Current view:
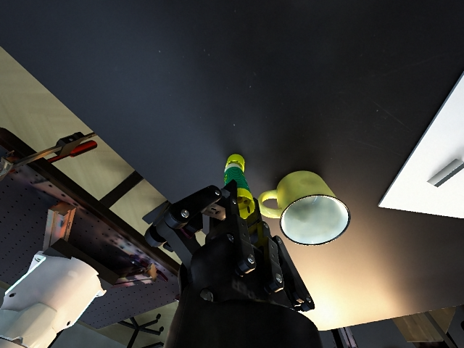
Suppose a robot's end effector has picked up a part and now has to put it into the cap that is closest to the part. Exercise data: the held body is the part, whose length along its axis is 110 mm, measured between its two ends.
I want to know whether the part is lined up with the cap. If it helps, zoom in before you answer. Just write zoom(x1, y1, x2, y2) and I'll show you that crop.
zoom(170, 130, 270, 230)
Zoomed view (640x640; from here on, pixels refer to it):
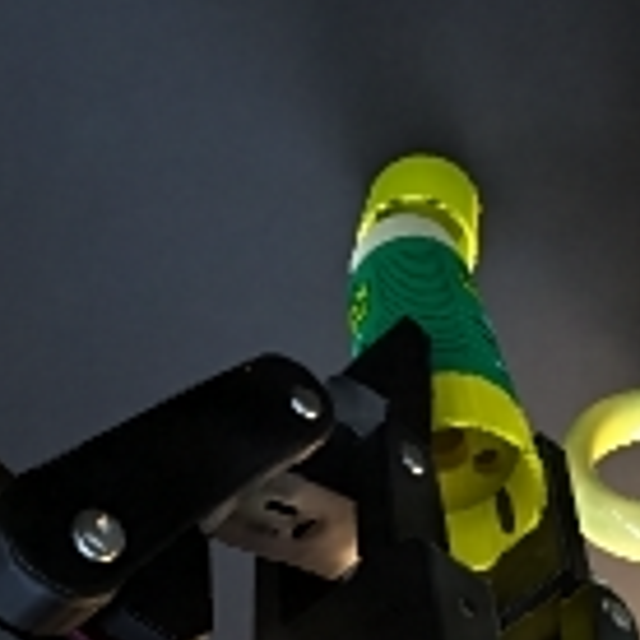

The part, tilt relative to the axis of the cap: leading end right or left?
left

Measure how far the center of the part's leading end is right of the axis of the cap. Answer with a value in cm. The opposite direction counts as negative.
-0.25

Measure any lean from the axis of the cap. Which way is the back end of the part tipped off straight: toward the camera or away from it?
The back end is tipped toward the camera.

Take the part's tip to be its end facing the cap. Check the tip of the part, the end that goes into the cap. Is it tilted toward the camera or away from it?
Away from it

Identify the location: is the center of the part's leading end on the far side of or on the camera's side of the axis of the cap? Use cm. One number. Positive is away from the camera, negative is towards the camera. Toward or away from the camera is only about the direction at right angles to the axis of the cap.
0.10

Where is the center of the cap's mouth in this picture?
[415, 250]

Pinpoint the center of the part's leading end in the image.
[403, 259]

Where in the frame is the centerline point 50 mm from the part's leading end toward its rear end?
[422, 342]

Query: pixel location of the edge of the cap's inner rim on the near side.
[425, 201]

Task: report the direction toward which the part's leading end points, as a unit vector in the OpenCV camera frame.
[-0.07, -0.37, 0.93]

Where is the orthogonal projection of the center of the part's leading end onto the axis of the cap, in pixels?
[414, 258]

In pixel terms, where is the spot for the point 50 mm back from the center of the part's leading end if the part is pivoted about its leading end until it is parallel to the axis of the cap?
[382, 365]

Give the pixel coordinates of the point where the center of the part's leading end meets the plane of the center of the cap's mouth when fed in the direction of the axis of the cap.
[405, 251]
